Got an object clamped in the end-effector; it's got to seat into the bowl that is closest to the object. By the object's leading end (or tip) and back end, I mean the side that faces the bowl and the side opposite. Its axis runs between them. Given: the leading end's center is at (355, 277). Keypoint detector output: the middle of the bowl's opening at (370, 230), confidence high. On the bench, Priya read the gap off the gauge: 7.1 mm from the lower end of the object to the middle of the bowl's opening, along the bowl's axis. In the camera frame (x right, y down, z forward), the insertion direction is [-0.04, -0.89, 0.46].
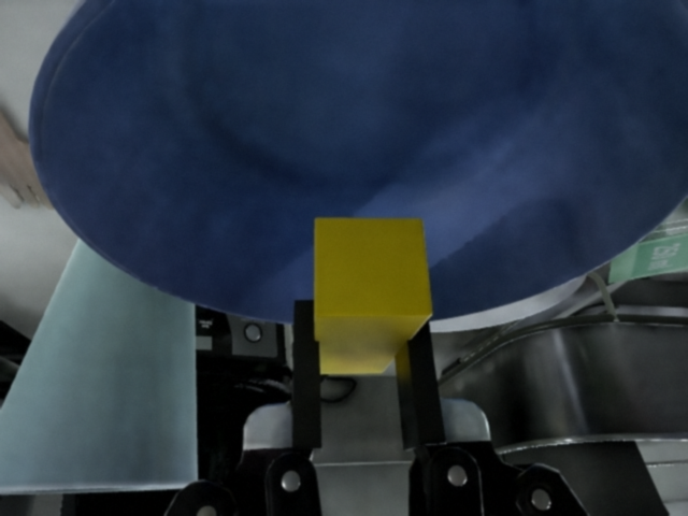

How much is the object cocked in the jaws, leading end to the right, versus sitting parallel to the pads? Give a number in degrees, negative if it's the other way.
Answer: 1
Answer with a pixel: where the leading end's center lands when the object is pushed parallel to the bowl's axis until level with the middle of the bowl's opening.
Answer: (354, 257)
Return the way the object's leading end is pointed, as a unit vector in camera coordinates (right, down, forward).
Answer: [-0.02, -0.92, 0.39]
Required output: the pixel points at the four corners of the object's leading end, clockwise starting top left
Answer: (314, 216), (423, 217), (379, 312), (315, 312)
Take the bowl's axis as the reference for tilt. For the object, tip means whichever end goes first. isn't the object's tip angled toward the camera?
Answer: yes
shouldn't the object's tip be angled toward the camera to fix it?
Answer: no
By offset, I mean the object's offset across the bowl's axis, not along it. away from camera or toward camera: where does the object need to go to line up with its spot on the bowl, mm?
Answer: toward camera, 16.3 mm
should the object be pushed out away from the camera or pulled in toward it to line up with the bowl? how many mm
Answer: pulled in toward the camera, 16.3 mm
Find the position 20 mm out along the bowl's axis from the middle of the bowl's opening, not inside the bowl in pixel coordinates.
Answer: (374, 293)
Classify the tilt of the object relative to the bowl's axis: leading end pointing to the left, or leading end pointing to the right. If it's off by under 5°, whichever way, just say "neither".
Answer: neither
